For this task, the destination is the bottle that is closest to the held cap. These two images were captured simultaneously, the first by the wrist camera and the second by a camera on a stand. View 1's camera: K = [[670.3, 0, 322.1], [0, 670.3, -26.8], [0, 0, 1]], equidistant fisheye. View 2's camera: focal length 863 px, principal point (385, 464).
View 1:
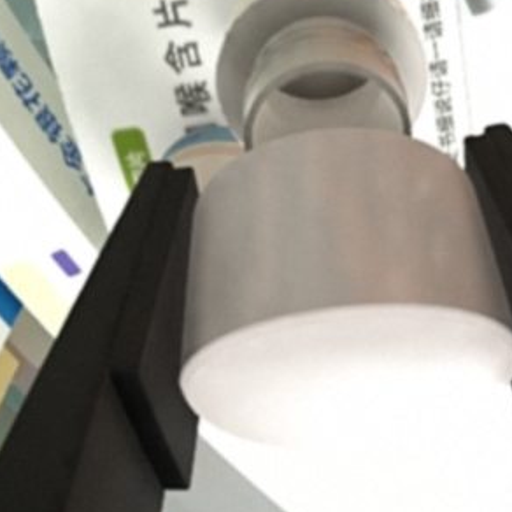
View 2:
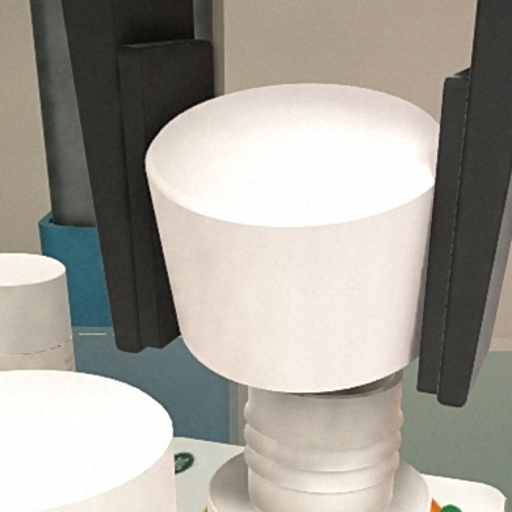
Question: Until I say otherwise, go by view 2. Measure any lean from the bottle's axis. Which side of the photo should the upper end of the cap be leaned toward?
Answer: The right.

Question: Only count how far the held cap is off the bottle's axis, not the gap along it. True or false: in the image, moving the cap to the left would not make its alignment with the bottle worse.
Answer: False

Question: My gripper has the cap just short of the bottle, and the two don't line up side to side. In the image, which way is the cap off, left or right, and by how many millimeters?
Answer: Left, 2.6 mm

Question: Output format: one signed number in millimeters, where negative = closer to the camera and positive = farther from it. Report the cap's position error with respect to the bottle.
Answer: -7.7

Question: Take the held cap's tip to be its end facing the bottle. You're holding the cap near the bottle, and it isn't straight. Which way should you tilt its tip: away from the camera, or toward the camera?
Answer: toward

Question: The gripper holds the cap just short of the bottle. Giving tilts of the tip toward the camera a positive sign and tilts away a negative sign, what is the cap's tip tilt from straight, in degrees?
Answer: -17°

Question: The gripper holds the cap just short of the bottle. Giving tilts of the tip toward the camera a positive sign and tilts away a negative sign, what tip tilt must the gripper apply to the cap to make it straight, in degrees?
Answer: +17°
